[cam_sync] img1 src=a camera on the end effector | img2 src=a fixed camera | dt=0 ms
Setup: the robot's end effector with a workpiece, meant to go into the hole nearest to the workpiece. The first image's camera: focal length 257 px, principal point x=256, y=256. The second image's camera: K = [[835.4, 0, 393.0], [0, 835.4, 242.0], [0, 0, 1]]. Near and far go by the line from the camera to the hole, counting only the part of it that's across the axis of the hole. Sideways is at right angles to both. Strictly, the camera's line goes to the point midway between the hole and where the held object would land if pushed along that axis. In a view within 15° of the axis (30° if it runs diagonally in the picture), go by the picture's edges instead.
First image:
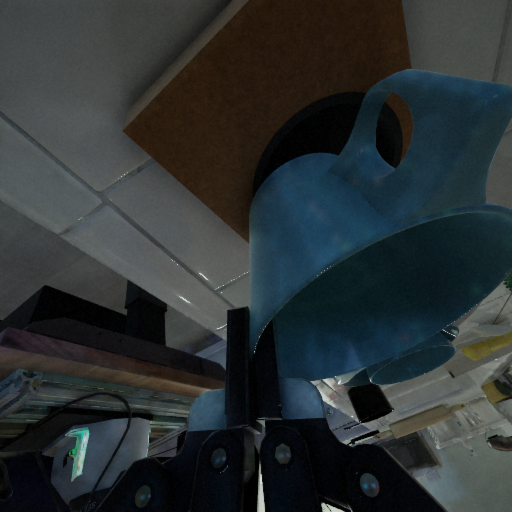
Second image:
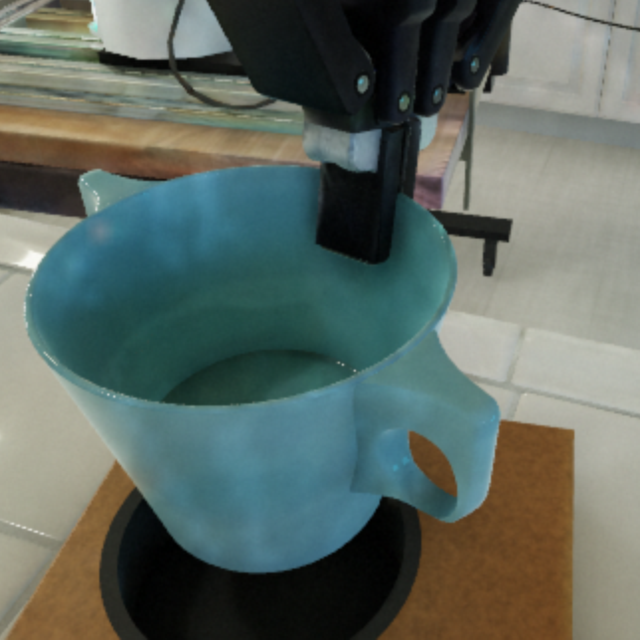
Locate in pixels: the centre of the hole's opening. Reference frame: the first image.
x=328, y=182

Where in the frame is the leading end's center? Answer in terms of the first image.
x=303, y=207

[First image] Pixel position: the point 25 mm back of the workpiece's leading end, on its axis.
x=323, y=236

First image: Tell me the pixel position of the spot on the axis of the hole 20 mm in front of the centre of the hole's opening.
x=347, y=203

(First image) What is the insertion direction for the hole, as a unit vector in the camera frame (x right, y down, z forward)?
[-0.25, -0.68, 0.69]

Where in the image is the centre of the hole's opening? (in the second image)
x=263, y=536

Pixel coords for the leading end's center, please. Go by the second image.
x=273, y=479

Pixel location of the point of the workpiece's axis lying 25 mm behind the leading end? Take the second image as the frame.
x=265, y=413

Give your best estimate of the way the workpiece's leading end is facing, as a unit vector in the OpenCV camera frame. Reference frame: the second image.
[0.01, 0.84, 0.54]

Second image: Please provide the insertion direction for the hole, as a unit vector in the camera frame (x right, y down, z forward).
[-0.01, 0.84, 0.54]

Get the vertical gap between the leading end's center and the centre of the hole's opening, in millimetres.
1.2

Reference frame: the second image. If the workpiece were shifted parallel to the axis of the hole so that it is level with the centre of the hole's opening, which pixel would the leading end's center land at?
x=274, y=482

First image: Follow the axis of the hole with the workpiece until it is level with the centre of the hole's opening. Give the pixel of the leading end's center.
x=302, y=206

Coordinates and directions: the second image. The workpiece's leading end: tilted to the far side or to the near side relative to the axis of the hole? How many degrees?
0.2° to the near side

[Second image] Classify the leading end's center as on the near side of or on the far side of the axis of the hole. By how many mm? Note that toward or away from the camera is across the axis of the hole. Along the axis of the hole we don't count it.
17.2 mm to the far side

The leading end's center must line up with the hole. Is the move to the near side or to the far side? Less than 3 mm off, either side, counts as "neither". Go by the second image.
Near side

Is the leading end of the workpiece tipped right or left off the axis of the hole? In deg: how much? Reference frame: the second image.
0.9° right
